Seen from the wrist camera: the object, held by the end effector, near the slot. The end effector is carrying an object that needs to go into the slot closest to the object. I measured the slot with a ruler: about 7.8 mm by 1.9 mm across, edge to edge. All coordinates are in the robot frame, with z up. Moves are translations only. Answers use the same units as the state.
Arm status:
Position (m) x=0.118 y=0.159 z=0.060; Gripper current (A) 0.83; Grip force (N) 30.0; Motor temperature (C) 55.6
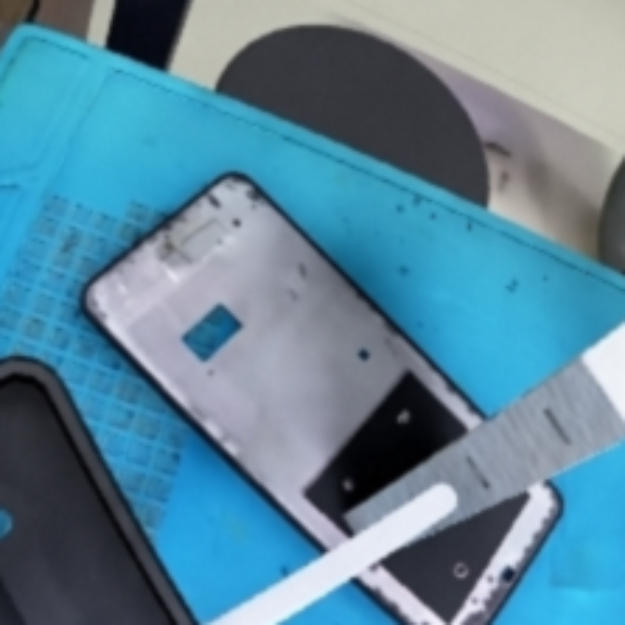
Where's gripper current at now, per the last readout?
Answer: 0.83 A
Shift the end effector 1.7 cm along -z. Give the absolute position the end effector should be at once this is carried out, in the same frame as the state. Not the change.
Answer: x=0.118 y=0.159 z=0.043
